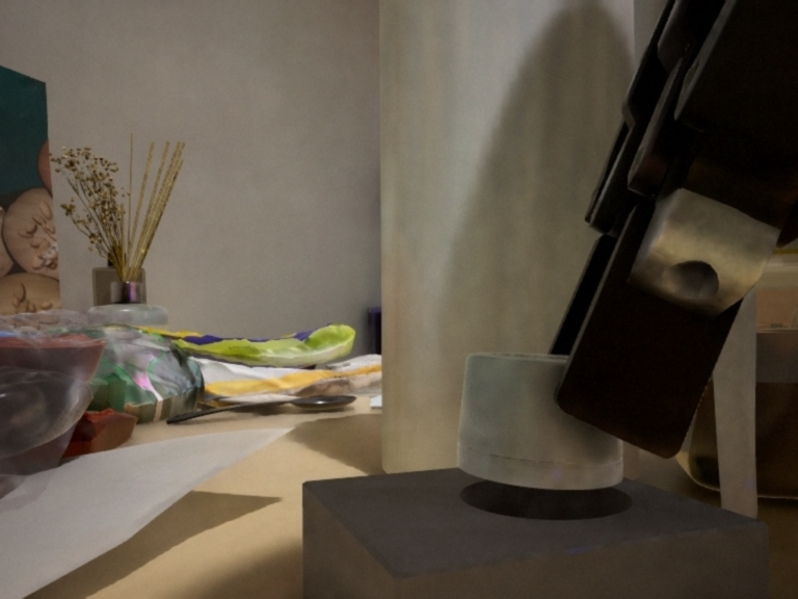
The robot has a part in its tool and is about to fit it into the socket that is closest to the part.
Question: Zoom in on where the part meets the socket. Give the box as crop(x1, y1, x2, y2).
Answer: crop(400, 309, 690, 599)
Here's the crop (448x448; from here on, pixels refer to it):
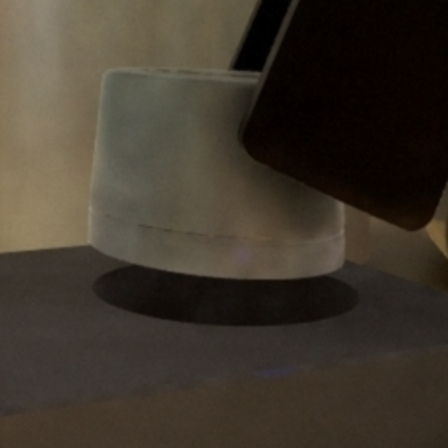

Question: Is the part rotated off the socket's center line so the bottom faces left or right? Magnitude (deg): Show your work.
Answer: Bottom at (213, 246)
20 mm back along its center line: (219, 88)
If it were straight, that would be at (210, 87)
The difference has a component of 9.5 px right
At about 8.06 px/mm, that's 9.5 / 8.06 = 1.2 mm
Its top leans asin(1.2 / 20) = 3° that way, so its bottom points left
Answer: Left, 3 deg

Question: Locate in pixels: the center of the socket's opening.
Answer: (223, 288)

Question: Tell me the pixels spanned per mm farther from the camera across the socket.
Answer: 2.0

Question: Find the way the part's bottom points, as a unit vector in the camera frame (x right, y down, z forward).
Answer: [-0.04, 1.00, -0.02]

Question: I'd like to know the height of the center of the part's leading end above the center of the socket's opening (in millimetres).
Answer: 5.2 mm

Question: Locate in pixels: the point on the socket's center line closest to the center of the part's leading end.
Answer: (222, 246)

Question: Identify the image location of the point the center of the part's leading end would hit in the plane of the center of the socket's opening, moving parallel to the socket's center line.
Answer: (214, 288)
